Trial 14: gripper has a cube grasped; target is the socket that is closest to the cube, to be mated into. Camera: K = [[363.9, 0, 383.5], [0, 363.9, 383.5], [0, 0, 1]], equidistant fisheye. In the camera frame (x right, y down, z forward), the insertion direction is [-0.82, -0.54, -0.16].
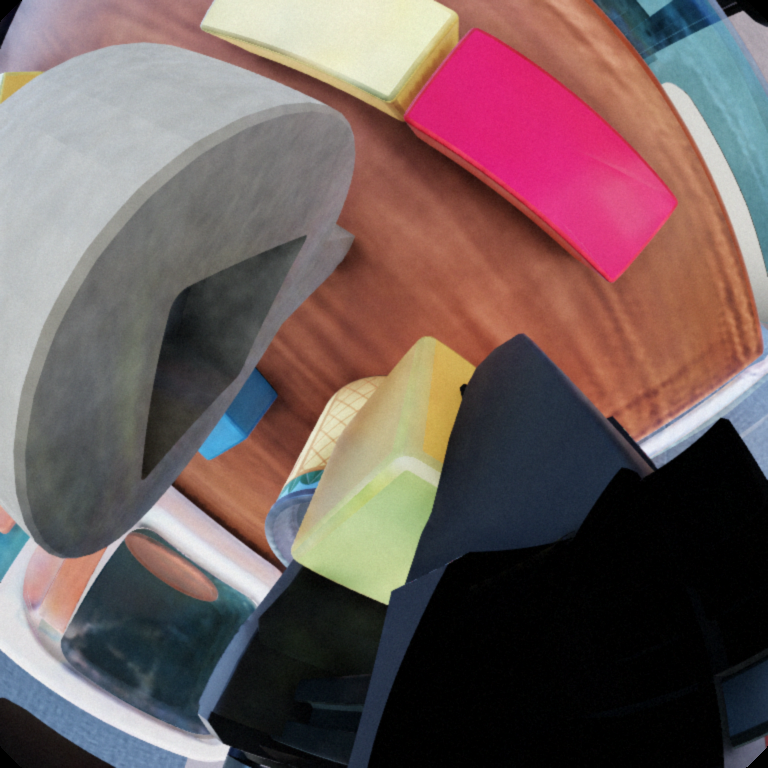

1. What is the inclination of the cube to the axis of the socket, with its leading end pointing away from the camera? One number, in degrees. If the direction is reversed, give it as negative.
-0.7
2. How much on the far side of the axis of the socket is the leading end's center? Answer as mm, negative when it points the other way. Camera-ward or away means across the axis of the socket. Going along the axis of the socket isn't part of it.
-2.1
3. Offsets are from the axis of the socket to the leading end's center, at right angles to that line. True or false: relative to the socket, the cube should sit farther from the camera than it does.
True
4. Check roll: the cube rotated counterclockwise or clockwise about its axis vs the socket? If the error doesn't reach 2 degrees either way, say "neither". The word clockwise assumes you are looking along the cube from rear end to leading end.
neither
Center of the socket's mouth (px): (219, 351)
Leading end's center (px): (356, 440)
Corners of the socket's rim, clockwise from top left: (174, 293), (309, 233), (239, 374), (140, 484)
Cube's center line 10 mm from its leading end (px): (411, 474)
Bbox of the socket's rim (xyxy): [140, 233, 309, 484]
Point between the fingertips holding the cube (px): (433, 454)
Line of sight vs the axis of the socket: 74.6 degrees
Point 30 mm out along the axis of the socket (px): (386, 458)
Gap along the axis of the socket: 24.2 mm
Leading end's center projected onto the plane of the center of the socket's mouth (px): (216, 349)
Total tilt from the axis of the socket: 0.8 degrees
